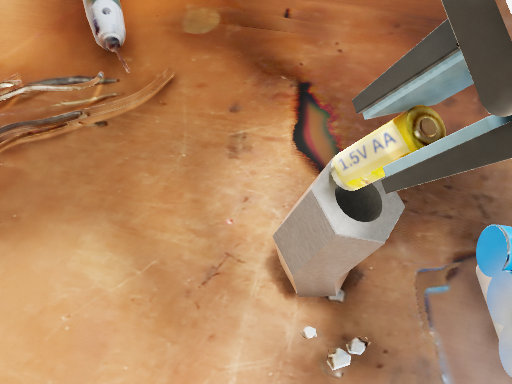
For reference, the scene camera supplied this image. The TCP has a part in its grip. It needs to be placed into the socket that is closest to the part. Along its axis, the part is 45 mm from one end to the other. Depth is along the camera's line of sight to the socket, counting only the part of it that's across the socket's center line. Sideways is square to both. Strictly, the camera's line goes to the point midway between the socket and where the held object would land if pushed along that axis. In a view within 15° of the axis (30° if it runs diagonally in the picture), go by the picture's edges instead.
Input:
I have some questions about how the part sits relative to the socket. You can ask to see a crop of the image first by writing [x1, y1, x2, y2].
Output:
[210, 20, 460, 270]
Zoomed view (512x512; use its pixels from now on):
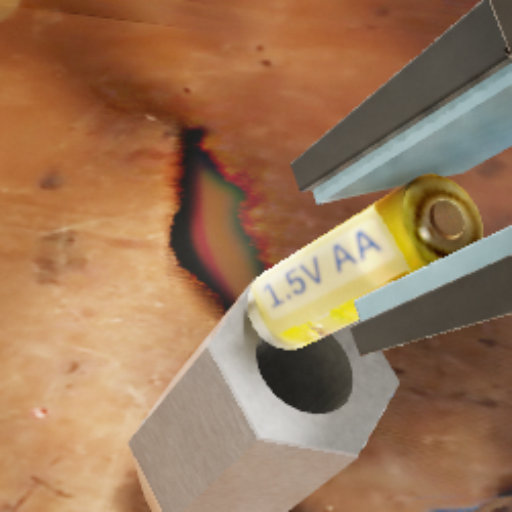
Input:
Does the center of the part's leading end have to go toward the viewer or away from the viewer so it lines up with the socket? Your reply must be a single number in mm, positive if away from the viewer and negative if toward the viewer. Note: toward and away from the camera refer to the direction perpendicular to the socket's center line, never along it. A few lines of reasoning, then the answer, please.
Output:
Leading end at (282, 310), socket at (306, 363)
Gap along the axis ≈ 4.4 mm
Pushed straight in, it lands at (272, 321)
Its miss has a component of 7.3 px away from the viewer
Scale that way ≈ 4.59 px/mm
Offset = 7.3 / 4.59 = 1.6 mm
So: -1.6
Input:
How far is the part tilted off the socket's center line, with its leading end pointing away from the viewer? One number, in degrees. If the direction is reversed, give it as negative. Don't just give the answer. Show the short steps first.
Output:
If it were straight, the part would be seen about 39° from end-on
It's seen about 34° from end-on
Its tail end leans 39 - 34 = 5° toward the viewer, so its leading end points away from the viewer
So: 5
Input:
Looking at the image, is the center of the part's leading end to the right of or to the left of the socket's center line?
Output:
Left
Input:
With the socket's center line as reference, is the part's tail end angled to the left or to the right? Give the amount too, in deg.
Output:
11 deg right
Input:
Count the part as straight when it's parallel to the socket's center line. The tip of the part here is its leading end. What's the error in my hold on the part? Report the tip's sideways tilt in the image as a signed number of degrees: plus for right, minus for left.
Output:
-11°
